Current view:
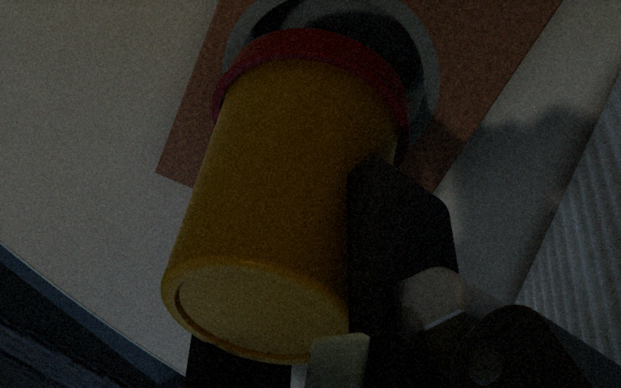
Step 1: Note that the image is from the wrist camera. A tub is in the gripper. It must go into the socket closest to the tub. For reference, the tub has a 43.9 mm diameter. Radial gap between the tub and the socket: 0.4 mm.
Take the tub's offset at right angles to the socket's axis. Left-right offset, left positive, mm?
2.0 mm

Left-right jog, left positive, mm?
-2.0 mm

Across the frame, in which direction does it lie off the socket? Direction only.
left

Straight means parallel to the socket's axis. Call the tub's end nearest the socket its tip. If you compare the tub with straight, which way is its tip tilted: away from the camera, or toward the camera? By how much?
Toward the camera, 17 degrees

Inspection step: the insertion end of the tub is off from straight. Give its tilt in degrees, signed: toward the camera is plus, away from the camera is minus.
17°

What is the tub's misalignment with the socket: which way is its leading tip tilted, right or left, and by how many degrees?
Right, 2 degrees
